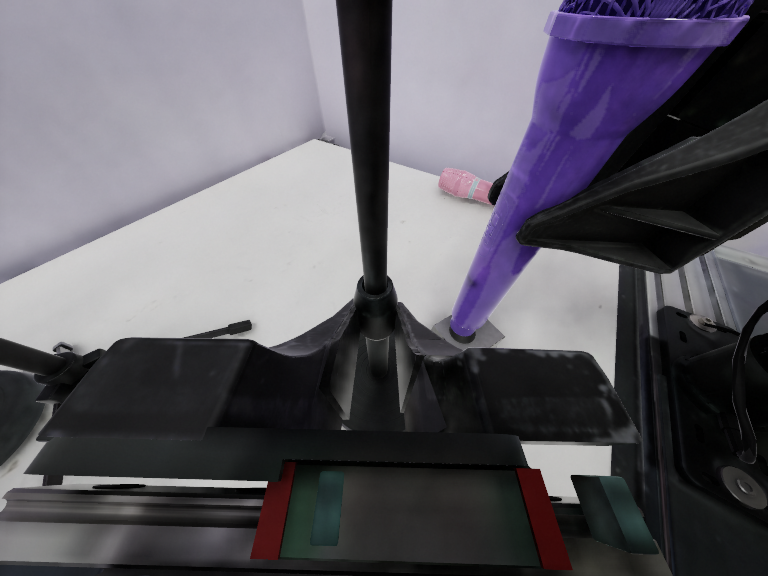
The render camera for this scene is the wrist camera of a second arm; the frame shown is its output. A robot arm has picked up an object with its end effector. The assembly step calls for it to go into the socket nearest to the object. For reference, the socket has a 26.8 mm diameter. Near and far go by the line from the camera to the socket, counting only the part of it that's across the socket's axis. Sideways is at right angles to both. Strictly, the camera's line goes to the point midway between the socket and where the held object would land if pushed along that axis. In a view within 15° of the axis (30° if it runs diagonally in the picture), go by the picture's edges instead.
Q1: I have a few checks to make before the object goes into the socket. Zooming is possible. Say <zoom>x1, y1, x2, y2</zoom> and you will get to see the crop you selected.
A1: <zoom>420, 260, 520, 360</zoom>
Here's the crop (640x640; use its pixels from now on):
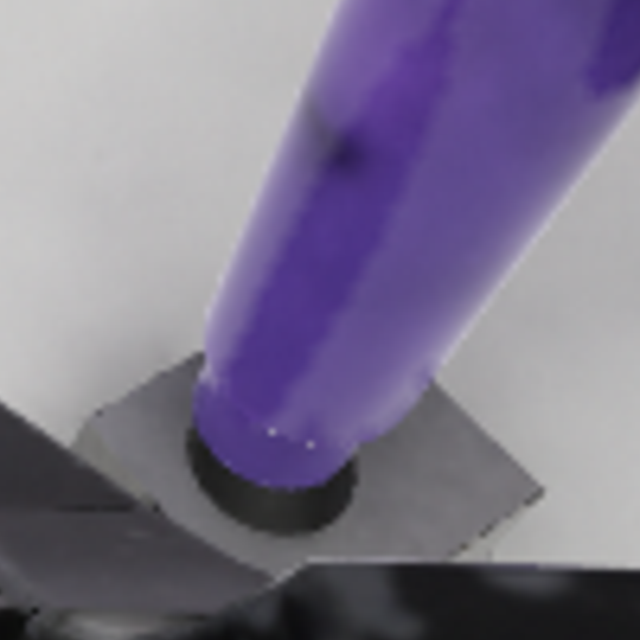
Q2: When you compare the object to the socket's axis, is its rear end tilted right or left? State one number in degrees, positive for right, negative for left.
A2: 0
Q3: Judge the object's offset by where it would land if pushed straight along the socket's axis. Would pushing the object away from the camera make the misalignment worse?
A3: Yes
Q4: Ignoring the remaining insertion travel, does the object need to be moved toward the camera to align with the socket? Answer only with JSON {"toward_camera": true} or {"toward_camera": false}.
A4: {"toward_camera": true}
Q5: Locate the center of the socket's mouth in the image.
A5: (270,457)
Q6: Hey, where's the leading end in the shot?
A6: (270,419)
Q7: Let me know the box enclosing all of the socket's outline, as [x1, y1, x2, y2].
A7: [186, 384, 356, 535]
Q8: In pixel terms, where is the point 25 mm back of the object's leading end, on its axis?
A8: (316,338)
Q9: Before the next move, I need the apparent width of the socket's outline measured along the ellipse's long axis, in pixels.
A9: 179
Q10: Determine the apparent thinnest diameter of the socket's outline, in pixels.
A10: 140
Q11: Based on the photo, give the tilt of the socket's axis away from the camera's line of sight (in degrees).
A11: 32
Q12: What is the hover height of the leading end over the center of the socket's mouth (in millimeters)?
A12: 4.3
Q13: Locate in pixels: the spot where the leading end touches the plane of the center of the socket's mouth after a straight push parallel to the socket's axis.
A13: (263,432)
